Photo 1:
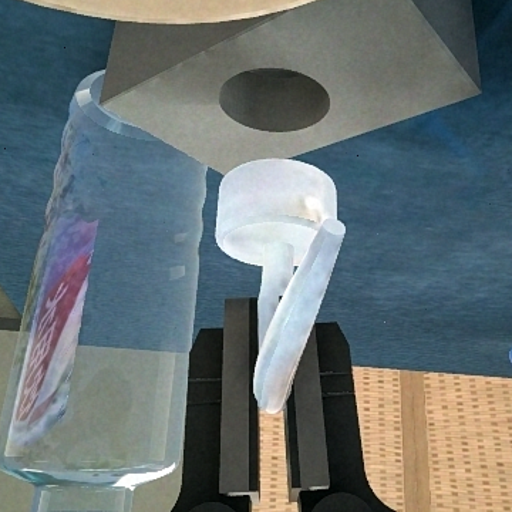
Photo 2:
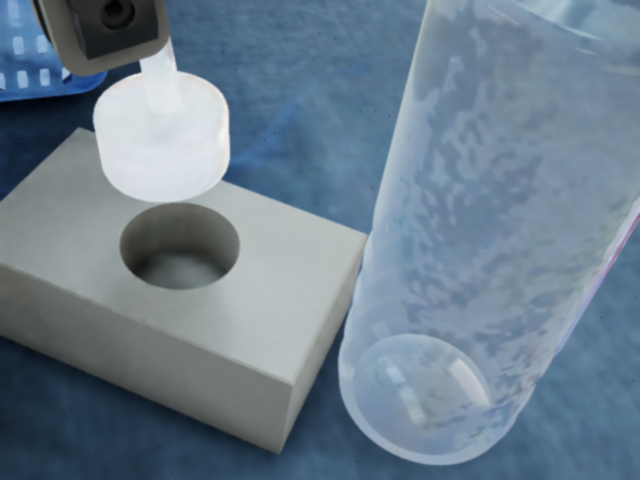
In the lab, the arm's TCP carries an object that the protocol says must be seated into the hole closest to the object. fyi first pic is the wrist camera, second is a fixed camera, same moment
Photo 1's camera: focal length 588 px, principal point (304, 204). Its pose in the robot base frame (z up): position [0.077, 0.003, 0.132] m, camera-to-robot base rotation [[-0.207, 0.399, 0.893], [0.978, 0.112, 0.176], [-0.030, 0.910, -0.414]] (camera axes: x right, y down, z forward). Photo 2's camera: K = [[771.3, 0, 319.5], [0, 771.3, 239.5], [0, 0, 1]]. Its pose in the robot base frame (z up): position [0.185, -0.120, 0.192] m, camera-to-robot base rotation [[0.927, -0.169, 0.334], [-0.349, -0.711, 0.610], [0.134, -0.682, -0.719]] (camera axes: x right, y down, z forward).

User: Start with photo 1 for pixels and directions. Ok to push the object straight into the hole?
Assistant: No. Swing the object's back end 4° farther from the camera, pivoting on its leading end. Shift the object 2.3 mm left and 2.7 mm farther from the camera. Then slide it straight in.
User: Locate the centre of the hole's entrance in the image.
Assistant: (274, 102)
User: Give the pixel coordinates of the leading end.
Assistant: (278, 187)
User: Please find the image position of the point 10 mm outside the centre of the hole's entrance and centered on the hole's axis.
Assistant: (272, 132)
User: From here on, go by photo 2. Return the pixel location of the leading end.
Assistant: (167, 162)
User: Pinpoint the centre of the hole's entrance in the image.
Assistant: (180, 244)
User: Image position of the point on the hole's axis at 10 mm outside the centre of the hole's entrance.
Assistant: (180, 218)
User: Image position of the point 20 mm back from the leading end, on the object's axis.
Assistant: (159, 96)
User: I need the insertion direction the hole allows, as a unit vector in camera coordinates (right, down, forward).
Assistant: [-0.13, 0.68, 0.72]
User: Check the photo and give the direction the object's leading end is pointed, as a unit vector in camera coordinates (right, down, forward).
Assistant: [-0.05, 0.68, 0.73]
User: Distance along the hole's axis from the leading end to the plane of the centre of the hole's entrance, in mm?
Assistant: 28.5 mm
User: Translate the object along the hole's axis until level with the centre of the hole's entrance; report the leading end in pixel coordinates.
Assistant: (168, 240)
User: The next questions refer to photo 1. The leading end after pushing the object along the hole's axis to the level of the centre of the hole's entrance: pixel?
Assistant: (282, 97)
